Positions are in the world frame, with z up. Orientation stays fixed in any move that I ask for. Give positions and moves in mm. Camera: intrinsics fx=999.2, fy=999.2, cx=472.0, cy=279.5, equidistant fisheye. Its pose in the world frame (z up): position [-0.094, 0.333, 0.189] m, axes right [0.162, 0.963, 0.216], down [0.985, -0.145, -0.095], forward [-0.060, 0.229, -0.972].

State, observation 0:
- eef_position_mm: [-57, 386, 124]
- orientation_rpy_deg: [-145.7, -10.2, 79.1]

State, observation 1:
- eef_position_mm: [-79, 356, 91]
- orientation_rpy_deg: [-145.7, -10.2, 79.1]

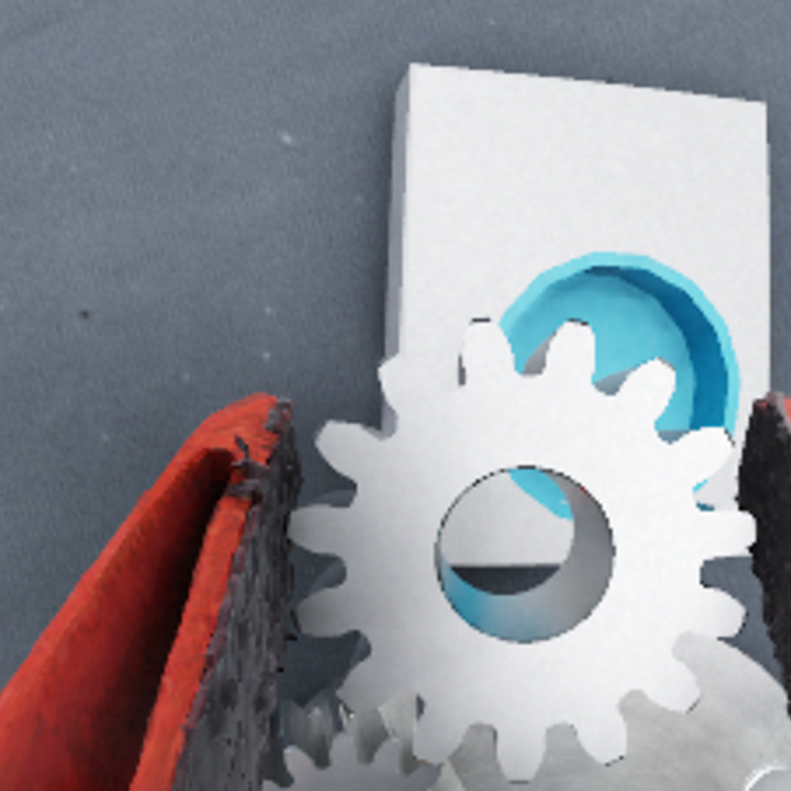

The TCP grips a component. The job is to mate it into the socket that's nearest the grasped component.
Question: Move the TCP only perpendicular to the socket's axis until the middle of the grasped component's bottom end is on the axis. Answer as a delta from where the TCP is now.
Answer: [-8, 39, 0]
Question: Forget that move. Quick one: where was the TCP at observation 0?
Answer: [-57, 386, 124]
